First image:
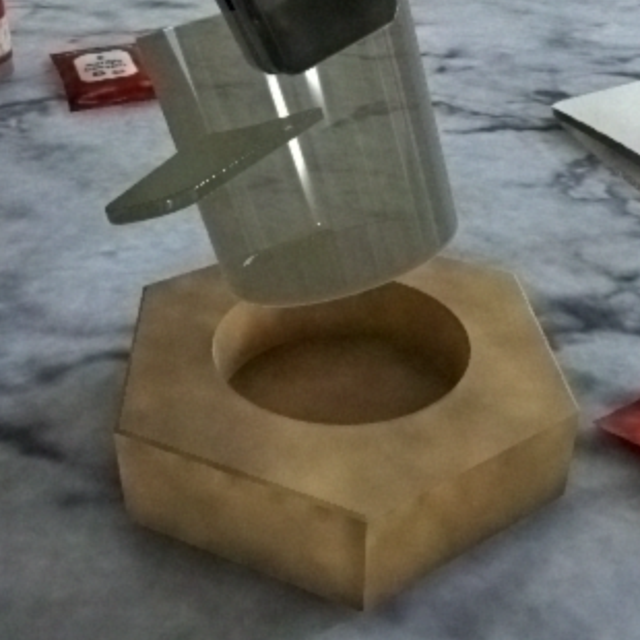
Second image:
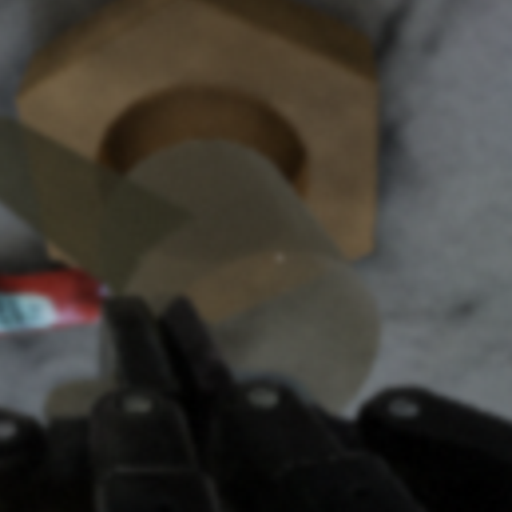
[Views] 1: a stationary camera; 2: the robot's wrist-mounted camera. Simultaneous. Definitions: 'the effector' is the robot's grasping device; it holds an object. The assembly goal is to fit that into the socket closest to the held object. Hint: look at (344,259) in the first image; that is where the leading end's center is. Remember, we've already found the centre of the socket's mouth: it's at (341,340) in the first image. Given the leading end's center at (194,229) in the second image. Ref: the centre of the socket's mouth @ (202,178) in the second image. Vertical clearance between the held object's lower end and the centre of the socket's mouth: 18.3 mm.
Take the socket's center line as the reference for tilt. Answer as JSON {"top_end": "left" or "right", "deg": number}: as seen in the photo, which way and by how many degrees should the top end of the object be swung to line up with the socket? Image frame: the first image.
{"top_end": "right", "deg": 17}
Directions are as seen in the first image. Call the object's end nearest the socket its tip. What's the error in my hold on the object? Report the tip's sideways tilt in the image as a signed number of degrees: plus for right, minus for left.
17°
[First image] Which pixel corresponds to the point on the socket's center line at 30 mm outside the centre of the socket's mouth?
(343,202)
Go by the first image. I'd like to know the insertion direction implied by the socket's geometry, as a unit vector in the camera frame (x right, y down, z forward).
[-0.02, 0.86, 0.52]
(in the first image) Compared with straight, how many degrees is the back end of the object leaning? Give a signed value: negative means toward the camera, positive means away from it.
+12°
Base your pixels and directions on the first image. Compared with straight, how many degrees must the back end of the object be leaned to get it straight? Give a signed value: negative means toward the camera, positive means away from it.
-12°
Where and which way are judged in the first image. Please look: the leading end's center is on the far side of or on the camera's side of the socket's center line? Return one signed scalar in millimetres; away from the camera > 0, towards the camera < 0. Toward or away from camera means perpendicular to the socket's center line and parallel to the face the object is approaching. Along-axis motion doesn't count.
0
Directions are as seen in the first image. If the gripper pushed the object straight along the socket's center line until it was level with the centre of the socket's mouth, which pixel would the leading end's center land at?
(343,341)
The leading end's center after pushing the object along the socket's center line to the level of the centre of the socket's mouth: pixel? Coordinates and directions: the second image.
(200,178)
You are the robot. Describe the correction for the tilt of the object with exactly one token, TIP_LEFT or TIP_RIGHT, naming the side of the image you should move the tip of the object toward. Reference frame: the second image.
TIP_RIGHT
